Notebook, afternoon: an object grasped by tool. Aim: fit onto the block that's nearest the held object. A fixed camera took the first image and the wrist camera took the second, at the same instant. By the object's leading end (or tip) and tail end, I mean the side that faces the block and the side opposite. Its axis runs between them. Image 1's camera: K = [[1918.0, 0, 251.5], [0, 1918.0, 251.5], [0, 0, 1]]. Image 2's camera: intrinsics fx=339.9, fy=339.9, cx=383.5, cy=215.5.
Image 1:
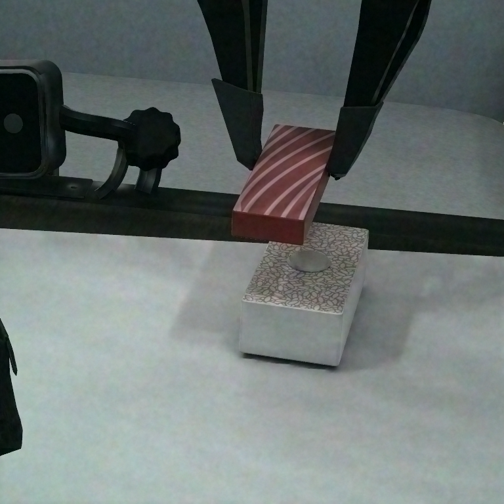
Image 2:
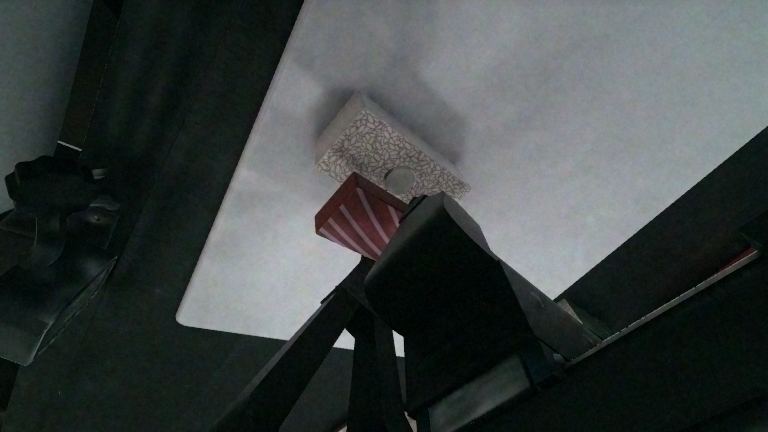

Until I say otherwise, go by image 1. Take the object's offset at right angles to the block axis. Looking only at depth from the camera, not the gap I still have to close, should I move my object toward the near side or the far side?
Toward the far side.

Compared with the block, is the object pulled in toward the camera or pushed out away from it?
Pulled in

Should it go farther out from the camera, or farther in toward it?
Farther out from the camera, 2.2 mm.

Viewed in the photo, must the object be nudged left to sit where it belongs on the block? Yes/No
No

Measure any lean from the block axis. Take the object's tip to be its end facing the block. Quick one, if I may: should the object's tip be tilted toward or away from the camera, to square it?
Toward

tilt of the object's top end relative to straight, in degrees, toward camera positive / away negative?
+1.6°

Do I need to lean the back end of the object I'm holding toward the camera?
No.
